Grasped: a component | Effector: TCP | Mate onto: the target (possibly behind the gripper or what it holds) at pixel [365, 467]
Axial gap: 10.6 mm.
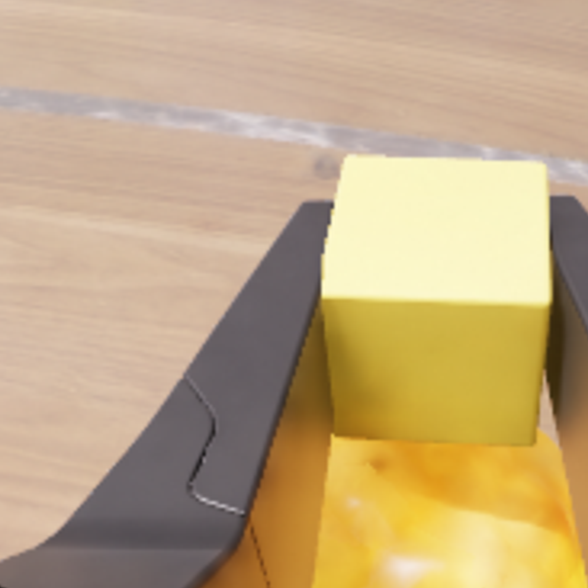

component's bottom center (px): (439, 369)
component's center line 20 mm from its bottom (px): (439, 252)
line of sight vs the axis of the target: 42.1 degrees
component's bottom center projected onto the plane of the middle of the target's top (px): (431, 427)

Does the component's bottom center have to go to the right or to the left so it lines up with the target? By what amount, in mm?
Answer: left, 8.1 mm

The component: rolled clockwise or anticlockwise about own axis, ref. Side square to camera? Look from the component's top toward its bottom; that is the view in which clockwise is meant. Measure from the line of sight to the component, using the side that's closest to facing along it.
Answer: clockwise

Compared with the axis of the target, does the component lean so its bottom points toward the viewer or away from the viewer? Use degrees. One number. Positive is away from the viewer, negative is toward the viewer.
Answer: 5.8

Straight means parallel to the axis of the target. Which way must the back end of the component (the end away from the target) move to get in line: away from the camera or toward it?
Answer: Away from the camera

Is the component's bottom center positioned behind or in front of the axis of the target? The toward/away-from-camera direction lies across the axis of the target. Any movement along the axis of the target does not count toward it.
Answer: behind

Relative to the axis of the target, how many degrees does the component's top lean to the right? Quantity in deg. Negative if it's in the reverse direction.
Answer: -5.9

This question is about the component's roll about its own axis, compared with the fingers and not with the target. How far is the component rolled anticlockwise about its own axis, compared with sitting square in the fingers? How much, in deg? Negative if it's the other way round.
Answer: -5.2
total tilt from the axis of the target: 8.2 degrees
